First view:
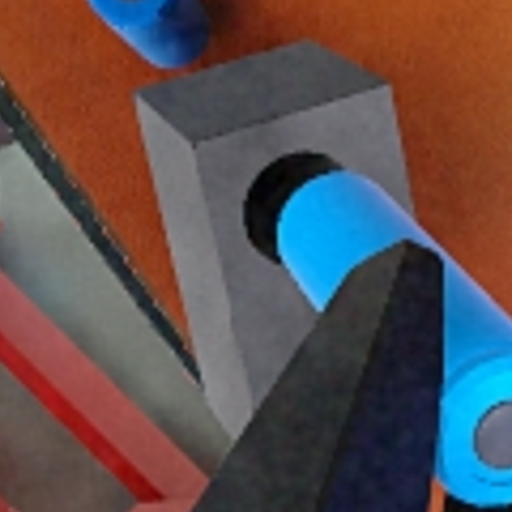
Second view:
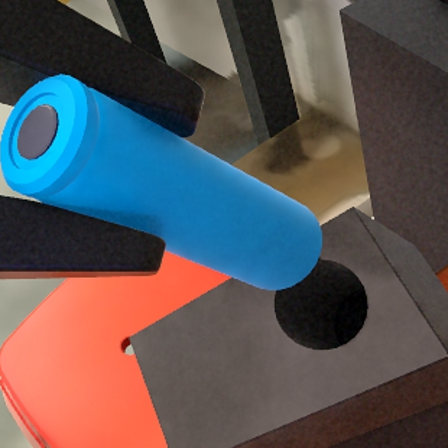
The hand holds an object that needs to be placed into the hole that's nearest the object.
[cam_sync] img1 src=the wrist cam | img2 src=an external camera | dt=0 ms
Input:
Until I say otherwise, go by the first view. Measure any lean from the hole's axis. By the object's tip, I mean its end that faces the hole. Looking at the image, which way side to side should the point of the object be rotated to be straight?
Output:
Left
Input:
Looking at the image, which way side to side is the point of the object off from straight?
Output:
Right
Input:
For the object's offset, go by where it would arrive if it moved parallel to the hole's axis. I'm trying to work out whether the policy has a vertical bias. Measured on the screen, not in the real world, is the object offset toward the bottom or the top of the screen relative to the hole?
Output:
Top
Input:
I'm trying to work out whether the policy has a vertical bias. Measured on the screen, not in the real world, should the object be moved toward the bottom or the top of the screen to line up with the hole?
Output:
Bottom
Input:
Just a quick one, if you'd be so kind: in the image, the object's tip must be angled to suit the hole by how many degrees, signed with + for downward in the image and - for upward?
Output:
+3.3°
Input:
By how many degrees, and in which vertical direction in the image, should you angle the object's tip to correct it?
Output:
3.3° down
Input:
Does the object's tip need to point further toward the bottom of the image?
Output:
Yes
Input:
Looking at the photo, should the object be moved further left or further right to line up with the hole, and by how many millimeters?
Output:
Further right, 3.9 mm
